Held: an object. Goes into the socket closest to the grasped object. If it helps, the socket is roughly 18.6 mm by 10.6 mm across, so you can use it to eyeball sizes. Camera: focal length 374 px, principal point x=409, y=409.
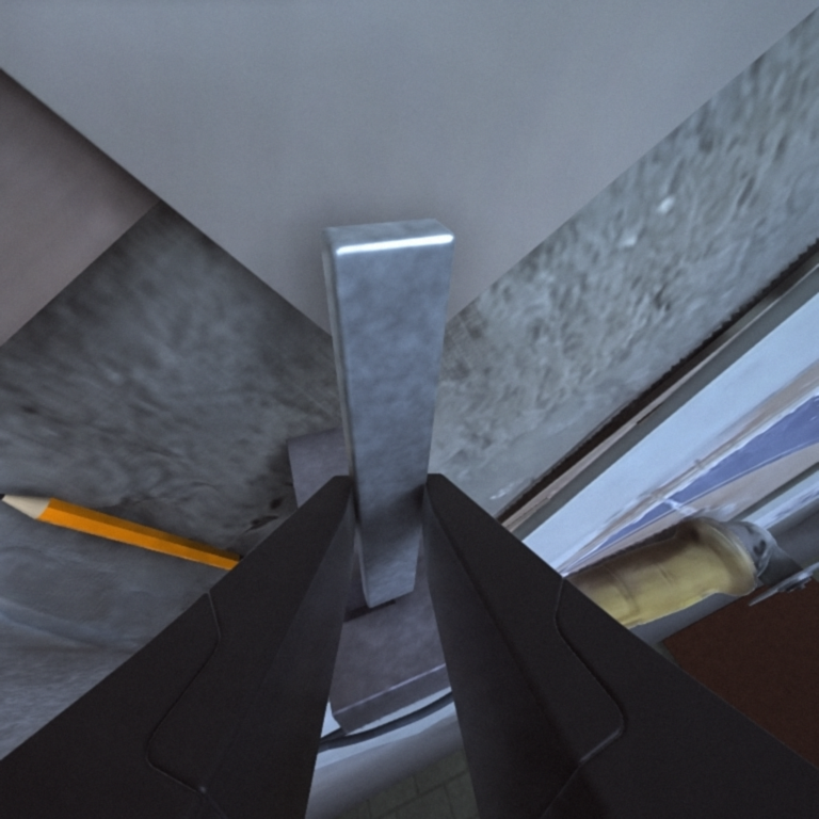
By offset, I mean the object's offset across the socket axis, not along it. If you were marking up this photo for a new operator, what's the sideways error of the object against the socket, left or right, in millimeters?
Right, 6 mm
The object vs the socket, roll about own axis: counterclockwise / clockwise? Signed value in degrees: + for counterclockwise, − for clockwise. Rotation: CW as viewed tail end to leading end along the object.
1
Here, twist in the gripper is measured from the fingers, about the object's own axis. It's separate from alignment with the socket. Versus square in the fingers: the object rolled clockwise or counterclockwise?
counterclockwise
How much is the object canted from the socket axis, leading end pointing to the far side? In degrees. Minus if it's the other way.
1
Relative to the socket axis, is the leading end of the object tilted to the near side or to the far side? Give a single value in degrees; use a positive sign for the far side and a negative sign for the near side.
1
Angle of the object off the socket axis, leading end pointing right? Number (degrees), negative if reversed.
-1
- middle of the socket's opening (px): x=367, y=593
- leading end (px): x=388, y=590
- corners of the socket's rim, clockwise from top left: x=332, y=587, x=391, y=566, x=402, y=600, x=340, y=624
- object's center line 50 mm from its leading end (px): x=388, y=493
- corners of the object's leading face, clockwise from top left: x=362, y=589, x=407, y=572, x=414, y=591, x=368, y=609
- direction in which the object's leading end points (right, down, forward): [-0.04, 0.72, 0.69]
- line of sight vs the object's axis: 20°
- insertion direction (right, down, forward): [-0.01, 0.73, 0.69]
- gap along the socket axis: 2 mm
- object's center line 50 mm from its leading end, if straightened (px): x=381, y=491
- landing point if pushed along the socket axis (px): x=388, y=593
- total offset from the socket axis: 6 mm
